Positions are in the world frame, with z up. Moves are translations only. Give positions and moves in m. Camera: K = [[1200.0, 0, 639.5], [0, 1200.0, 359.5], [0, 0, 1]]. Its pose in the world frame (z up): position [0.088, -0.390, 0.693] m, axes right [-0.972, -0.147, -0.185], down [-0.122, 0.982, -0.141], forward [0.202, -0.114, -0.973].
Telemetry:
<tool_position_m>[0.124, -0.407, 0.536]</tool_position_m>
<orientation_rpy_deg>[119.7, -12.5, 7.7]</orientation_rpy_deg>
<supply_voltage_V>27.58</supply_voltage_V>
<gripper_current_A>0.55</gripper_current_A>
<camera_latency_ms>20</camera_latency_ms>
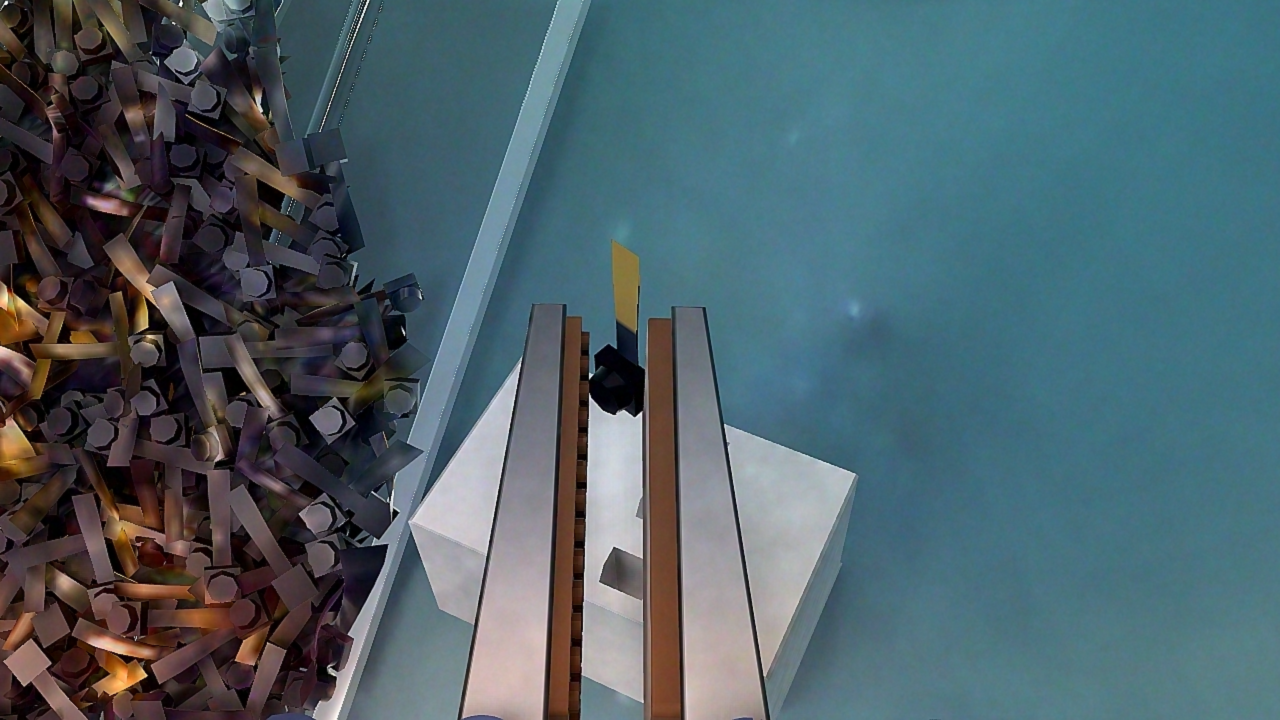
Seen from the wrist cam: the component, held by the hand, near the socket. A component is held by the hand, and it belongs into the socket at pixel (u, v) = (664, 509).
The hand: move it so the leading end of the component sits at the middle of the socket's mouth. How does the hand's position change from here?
[-0.004, 0.014, -0.030]
